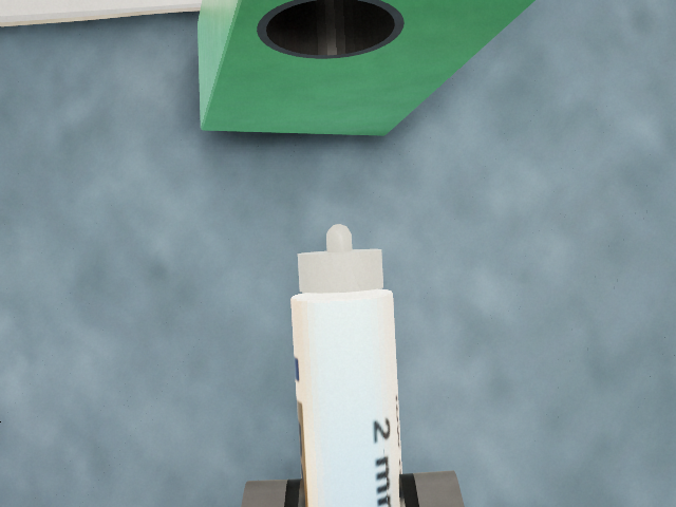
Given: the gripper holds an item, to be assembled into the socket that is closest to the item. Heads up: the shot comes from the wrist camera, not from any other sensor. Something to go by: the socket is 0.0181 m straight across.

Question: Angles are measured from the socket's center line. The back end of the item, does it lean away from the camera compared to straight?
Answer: Yes
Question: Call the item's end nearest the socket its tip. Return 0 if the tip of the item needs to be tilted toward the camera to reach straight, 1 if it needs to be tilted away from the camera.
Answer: 1
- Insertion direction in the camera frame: [-0.05, -0.99, 0.13]
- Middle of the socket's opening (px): [330, 29]
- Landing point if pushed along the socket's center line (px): [326, 12]
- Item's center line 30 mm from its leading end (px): [350, 454]
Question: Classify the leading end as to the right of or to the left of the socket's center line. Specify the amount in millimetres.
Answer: Left, 0.4 mm
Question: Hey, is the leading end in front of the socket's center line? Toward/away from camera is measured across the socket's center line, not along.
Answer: Yes
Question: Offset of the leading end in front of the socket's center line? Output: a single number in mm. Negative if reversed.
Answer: 5.4
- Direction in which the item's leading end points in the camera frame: [-0.05, -1.00, -0.04]
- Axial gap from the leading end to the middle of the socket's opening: 28.8 mm
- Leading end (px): [338, 224]
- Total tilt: 10°
